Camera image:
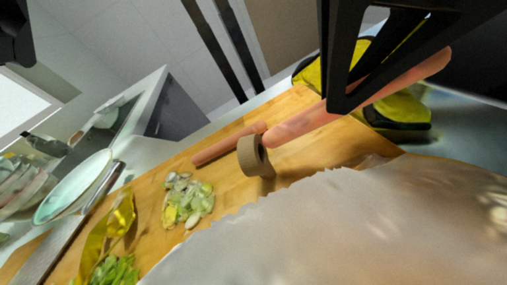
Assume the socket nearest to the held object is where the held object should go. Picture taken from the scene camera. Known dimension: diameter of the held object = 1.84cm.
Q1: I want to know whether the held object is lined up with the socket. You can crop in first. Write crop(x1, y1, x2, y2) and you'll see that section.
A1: crop(240, 80, 360, 200)
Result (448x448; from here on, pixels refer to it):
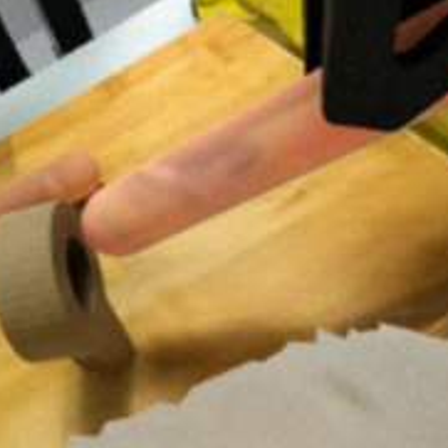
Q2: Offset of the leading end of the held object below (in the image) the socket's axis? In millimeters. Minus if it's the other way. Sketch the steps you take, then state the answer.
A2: Leading end at x=87, y=236, socket at x=81, y=274
Gap along the axis ≈ 1.8 mm
Pushed straight in, it lands at x=81, y=238
Its miss has a component of 35.5 px up in the image
Scale that way ≈ 3.9 px/mm
Offset = 35.5 / 3.9 = 9.1 mm
=> -9.1
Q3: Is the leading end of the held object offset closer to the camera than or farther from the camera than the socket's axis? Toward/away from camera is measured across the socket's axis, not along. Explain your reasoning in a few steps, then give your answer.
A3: Leading end at x=87, y=236, socket at x=81, y=274
Gap along the axis ≈ 1.8 mm
Pushed straight in, it lands at x=81, y=238
Its miss has a component of 8.5 px farther from the camera
Scale that way ≈ 1.13 px/mm
Offset = 8.5 / 1.13 = 7.5 mm
=> farther
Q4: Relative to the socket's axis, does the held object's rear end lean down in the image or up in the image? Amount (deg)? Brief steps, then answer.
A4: Leading end at x=87, y=236
50 mm back along its center line: x=271, y=143
If it were straight, that would be at x=289, y=187
The difference has a component of 44.1 px up in the image
At about 4.41 px/mm, that's 44.1 / 4.41 = 10.0 mm
Its rear end leans asin(10.0 / 50) = 12° that way, so its leading end points down in the image
=> up, 12 degrees
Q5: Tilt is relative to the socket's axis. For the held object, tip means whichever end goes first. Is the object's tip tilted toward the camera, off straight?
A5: No.
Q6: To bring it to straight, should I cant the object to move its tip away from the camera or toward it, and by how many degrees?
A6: Tip toward the camera, 11°
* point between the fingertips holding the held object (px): x=346, y=105
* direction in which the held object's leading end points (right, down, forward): [-0.77, 0.41, 0.48]
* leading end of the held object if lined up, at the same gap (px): x=88, y=273
